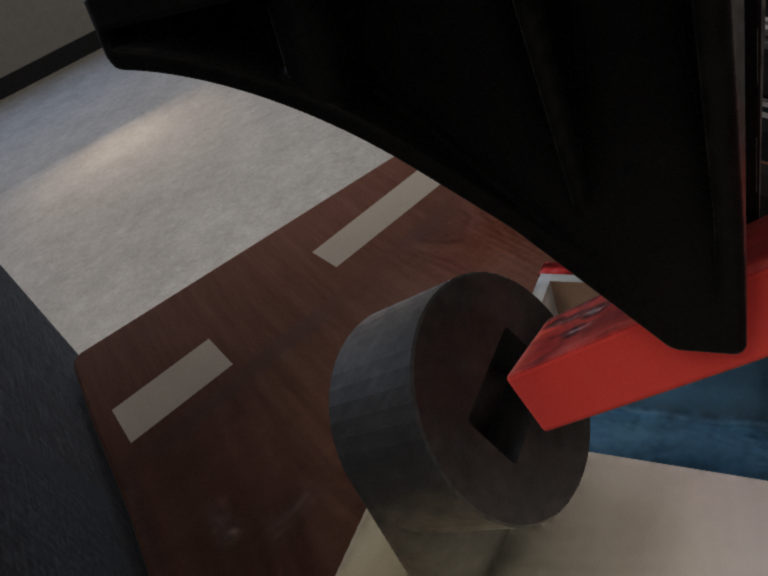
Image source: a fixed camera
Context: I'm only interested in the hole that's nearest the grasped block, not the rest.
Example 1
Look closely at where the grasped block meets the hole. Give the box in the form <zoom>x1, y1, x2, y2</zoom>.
<zoom>358, 166, 768, 576</zoom>
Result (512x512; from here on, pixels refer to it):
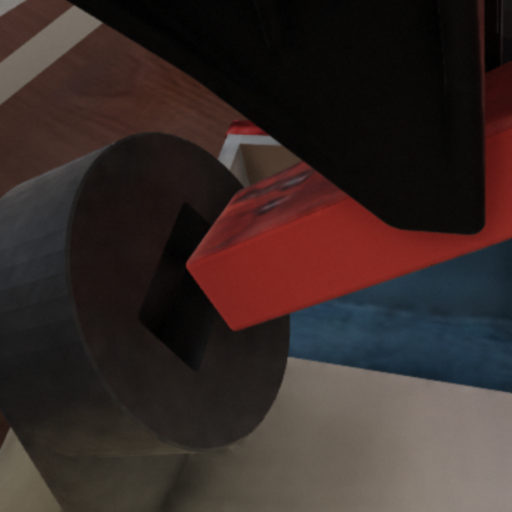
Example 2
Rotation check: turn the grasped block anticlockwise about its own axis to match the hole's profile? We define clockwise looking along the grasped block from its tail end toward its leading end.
Yes
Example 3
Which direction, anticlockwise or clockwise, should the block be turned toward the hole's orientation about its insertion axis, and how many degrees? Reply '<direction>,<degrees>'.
anticlockwise,17
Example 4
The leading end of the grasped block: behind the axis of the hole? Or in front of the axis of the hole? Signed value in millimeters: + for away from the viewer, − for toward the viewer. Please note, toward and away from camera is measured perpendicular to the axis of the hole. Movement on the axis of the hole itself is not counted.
6
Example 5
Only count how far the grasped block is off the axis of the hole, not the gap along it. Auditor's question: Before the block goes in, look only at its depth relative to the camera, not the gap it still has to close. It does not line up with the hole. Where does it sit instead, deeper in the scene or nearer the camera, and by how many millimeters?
Deeper in the scene, 6 mm
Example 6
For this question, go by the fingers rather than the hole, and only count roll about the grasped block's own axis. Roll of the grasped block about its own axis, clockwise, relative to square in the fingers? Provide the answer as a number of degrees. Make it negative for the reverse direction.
5
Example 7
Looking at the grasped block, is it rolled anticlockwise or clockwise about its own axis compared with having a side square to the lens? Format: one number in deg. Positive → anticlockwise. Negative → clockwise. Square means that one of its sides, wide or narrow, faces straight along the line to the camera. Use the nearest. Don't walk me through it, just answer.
21
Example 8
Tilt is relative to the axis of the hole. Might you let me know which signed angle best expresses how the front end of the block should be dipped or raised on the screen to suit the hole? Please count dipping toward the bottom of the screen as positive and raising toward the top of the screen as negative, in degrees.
-6°
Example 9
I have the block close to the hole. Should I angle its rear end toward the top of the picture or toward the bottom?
Bottom
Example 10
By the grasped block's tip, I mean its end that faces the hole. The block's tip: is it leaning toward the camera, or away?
toward
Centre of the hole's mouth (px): [190, 283]
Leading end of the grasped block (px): [232, 259]
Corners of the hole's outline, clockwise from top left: [184, 198], [237, 252], [197, 374], [136, 318]
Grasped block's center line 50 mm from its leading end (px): [495, 151]
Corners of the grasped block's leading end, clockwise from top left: [233, 190], [279, 253], [231, 336], [180, 265]
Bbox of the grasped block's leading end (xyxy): [180, 190, 279, 336]
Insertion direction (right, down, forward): [-0.61, 0.29, 0.74]
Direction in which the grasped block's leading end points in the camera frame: [-0.62, 0.40, 0.67]
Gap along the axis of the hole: 6 mm
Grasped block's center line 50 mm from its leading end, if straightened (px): [502, 189]
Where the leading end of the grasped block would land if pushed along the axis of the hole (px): [207, 265]
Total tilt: 7°
